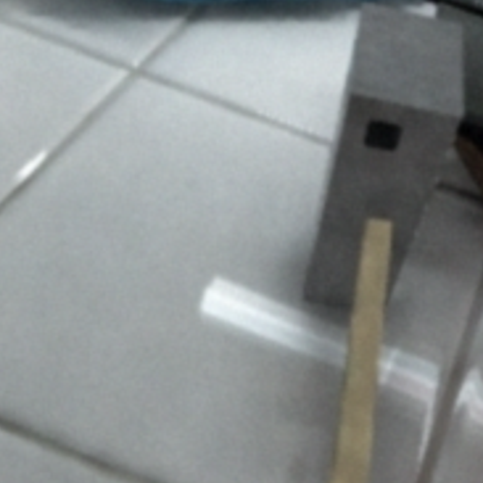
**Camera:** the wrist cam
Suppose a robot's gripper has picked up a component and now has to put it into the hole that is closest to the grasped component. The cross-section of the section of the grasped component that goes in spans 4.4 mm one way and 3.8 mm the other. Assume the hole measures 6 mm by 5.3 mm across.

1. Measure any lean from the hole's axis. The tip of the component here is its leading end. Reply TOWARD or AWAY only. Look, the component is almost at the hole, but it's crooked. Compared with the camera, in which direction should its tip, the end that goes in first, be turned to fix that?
TOWARD
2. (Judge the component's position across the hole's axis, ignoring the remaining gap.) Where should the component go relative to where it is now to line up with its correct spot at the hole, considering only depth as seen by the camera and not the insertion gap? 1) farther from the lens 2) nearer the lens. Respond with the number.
2
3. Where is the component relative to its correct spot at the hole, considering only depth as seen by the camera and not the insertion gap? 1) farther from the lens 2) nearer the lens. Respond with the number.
1
